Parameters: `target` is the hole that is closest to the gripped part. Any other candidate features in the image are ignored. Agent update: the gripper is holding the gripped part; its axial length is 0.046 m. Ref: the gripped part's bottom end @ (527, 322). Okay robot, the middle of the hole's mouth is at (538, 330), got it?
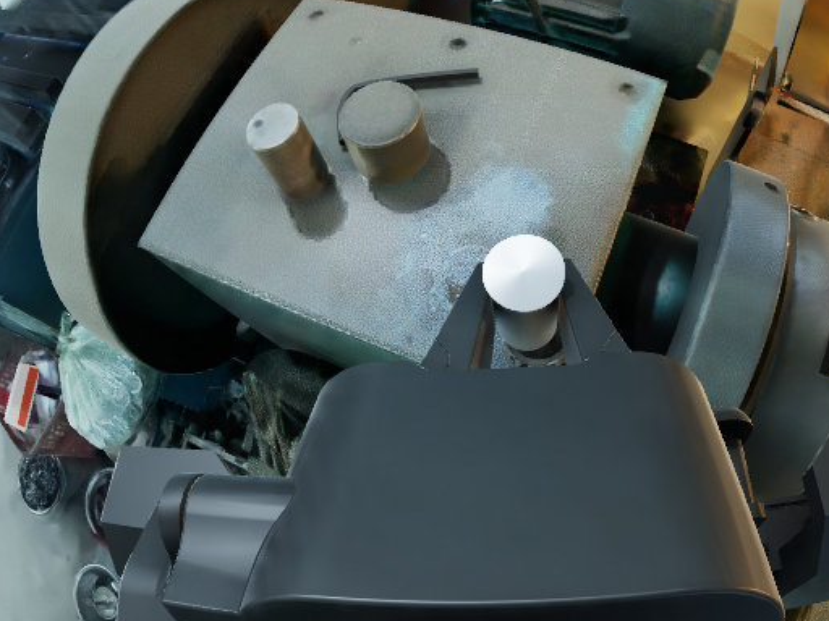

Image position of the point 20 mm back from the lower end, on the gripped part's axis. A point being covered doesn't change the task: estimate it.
(526, 303)
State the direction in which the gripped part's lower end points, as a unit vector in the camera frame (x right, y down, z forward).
[0.00, 0.30, 0.95]
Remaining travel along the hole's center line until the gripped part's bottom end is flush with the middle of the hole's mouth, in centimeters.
0.33 cm
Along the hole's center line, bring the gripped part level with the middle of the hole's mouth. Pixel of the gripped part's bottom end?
(527, 325)
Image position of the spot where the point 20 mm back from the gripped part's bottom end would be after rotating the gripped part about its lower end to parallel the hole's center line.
(527, 302)
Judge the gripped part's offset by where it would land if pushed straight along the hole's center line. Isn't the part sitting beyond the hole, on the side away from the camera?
Yes
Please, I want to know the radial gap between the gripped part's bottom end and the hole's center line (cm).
0.40 cm
